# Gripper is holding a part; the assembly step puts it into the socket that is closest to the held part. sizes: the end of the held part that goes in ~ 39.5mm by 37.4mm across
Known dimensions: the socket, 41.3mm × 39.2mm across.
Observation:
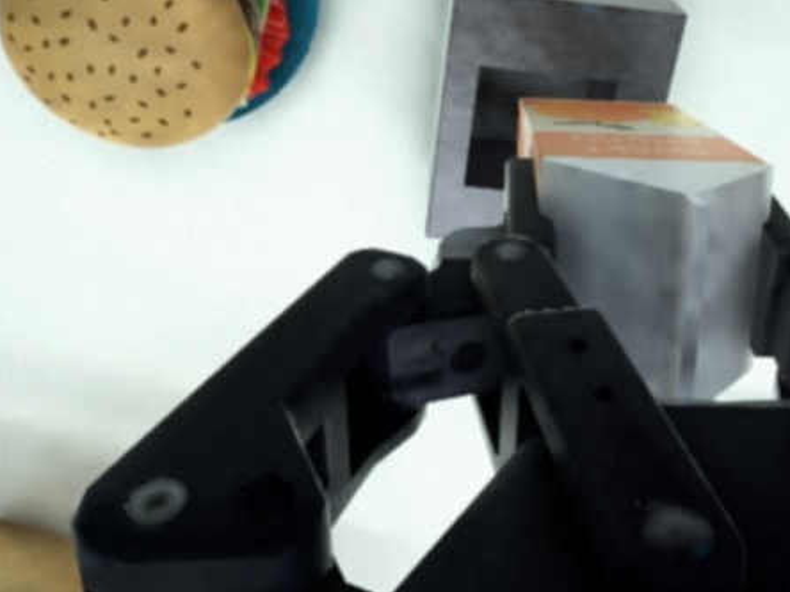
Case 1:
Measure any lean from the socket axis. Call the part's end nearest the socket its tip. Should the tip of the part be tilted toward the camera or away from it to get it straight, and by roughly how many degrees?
Toward the camera, 14°
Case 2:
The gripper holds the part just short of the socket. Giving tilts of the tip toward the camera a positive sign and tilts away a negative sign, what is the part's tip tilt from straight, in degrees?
-14°
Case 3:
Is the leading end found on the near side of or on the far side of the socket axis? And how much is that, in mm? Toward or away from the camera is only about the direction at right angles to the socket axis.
near side, 1 mm
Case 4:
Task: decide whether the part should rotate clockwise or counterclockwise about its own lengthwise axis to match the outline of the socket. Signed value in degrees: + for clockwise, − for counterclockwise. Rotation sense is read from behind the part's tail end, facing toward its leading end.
+5
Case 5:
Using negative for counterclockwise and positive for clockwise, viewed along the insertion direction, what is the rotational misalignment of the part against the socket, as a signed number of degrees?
-5°
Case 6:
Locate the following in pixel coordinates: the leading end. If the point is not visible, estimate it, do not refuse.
(591, 170)
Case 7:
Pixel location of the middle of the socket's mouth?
(539, 135)
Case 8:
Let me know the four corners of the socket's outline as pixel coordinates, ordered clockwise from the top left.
(479, 65), (619, 81), (593, 199), (462, 186)
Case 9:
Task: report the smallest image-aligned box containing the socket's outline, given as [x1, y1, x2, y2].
[462, 65, 619, 199]
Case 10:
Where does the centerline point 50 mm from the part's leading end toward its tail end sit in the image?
(624, 221)
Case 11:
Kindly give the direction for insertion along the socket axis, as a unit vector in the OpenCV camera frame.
[-0.04, -0.43, 0.90]
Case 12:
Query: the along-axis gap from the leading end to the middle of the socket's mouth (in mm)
33 mm
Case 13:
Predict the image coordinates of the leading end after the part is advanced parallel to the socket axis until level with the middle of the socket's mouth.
(574, 122)
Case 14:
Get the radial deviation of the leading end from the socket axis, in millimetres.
11 mm
